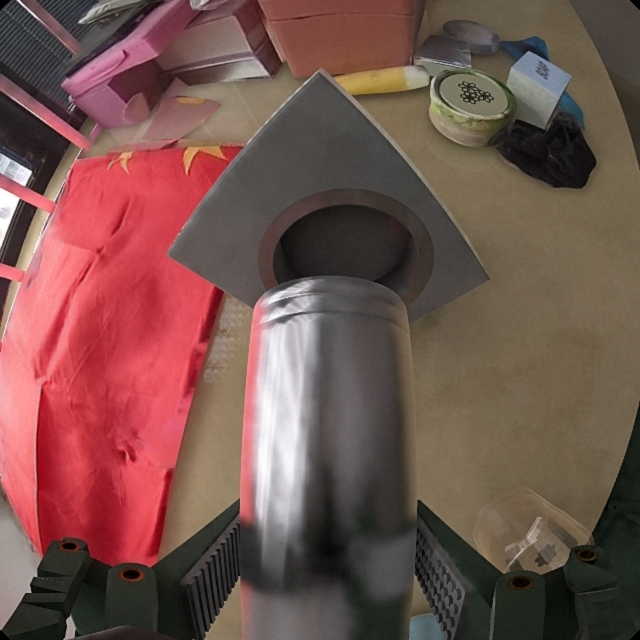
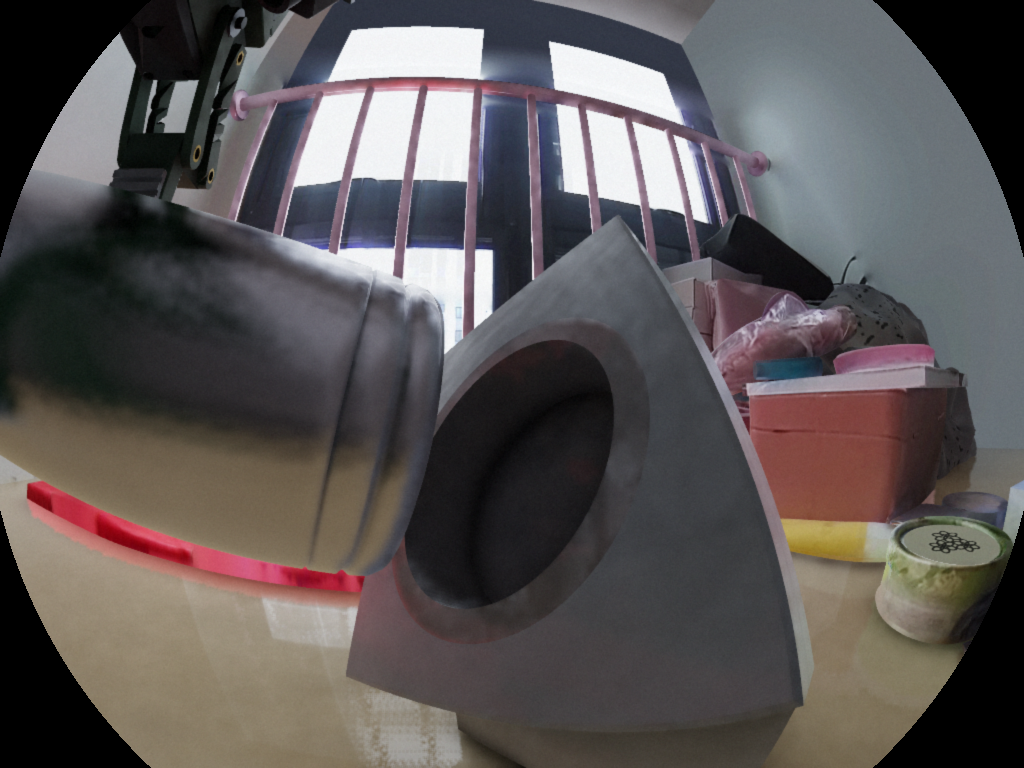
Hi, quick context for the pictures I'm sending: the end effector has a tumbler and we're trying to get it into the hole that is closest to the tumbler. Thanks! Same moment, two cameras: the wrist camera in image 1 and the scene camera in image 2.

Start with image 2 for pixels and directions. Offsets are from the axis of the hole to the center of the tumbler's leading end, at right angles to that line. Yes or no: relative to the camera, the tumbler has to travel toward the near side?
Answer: Yes
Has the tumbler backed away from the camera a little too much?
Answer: Yes
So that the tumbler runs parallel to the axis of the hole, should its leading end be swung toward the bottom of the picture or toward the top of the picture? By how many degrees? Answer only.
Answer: 17° down
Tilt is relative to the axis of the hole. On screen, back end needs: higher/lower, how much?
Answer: Higher, 17°
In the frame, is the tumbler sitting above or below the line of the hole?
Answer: Below
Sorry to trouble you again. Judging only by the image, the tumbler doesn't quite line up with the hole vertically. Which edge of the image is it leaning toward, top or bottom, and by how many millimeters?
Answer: Bottom, 5.1 mm
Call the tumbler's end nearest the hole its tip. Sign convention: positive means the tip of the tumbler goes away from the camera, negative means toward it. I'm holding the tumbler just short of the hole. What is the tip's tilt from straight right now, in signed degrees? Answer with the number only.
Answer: -2
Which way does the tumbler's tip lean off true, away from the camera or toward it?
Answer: Toward
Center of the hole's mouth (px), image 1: [346, 269]
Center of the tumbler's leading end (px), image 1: [330, 312]
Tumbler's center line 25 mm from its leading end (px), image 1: [330, 370]
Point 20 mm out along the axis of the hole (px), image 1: [348, 301]
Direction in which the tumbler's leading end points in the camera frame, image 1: [0.02, -0.92, 0.40]
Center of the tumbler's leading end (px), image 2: [390, 431]
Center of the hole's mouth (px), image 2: [485, 460]
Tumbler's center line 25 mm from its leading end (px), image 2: [280, 402]
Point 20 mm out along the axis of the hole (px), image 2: [413, 417]
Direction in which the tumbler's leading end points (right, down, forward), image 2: [0.82, 0.27, 0.50]
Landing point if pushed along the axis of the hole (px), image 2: [460, 471]
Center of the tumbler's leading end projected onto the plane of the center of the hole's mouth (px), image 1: [330, 279]
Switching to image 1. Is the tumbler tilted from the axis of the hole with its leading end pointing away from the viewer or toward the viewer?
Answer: Toward
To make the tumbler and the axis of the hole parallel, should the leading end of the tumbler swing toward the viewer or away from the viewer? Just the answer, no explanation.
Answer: Away
